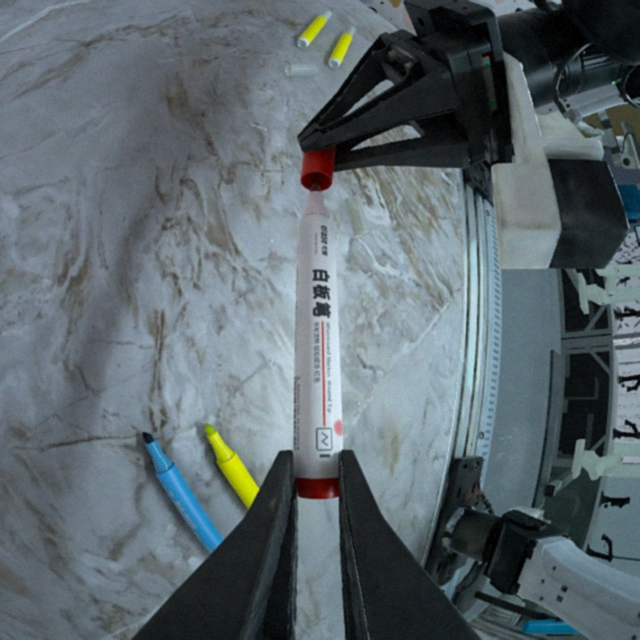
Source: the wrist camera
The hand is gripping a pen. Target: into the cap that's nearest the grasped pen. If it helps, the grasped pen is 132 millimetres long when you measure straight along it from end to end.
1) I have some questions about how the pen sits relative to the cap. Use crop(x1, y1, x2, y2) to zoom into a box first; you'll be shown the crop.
crop(260, 160, 360, 260)
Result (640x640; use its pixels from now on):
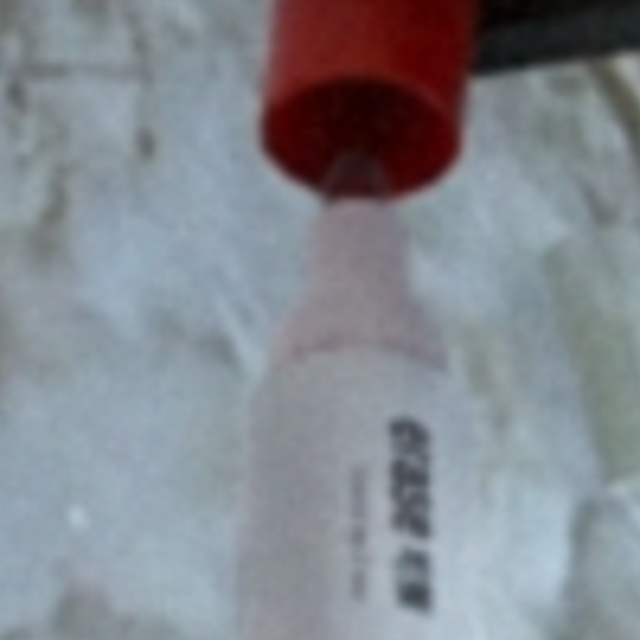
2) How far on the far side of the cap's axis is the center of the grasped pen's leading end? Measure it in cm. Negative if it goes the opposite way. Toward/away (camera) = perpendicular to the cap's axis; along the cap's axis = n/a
-0.05
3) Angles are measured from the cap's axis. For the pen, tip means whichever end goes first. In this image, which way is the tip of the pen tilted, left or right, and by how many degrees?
Left, 4 degrees
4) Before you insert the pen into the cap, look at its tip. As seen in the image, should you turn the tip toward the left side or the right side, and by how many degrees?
The right side, 4 degrees
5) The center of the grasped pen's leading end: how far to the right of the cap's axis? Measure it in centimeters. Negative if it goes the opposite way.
-0.02
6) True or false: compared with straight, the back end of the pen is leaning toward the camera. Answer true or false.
true
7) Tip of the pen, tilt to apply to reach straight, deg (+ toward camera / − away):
7°
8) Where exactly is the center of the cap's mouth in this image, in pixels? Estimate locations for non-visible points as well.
(360, 138)
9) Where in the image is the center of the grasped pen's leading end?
(355, 161)
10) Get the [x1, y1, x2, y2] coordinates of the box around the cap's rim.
[272, 79, 448, 194]
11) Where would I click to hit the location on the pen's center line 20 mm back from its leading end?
(356, 353)
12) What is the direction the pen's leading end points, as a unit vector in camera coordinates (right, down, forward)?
[-0.01, -0.92, 0.39]
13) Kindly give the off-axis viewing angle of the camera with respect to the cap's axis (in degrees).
48
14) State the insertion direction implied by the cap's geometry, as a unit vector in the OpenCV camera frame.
[0.06, -0.95, 0.29]
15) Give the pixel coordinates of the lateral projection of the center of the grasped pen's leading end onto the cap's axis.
(357, 165)
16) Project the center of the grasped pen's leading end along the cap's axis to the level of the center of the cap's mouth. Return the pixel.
(358, 134)
